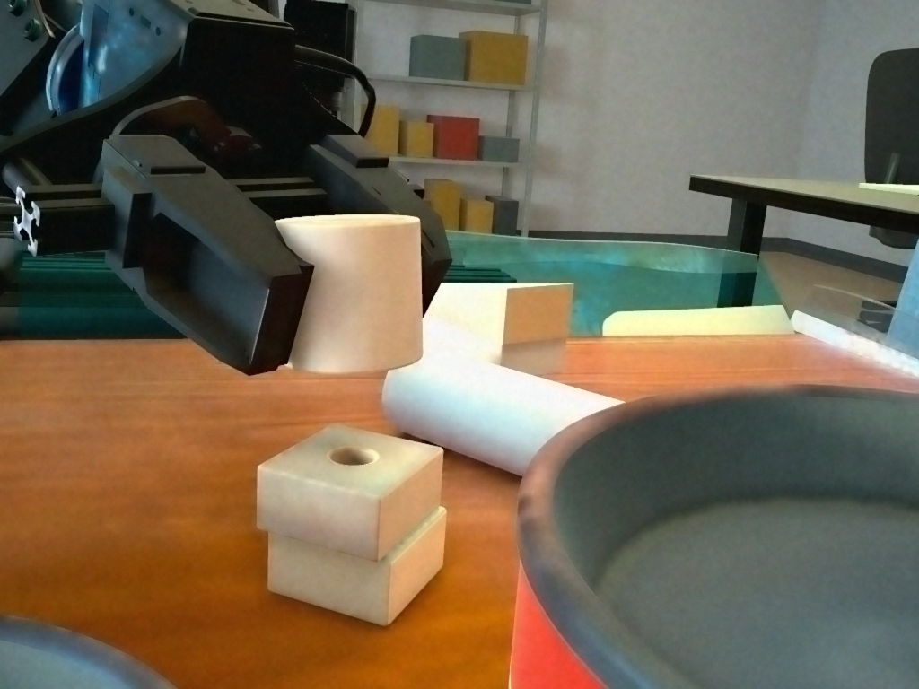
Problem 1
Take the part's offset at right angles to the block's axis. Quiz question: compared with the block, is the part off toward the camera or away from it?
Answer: Away from it

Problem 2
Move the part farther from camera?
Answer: No

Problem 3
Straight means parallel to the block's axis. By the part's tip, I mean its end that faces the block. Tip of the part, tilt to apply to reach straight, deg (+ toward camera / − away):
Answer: -3°

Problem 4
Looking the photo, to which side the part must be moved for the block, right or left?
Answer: Right

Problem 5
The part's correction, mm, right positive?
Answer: 1.2 mm

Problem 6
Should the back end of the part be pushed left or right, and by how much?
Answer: Right, 4°

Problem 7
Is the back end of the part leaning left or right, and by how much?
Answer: Left, 4°

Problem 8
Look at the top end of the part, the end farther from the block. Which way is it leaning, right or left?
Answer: Left
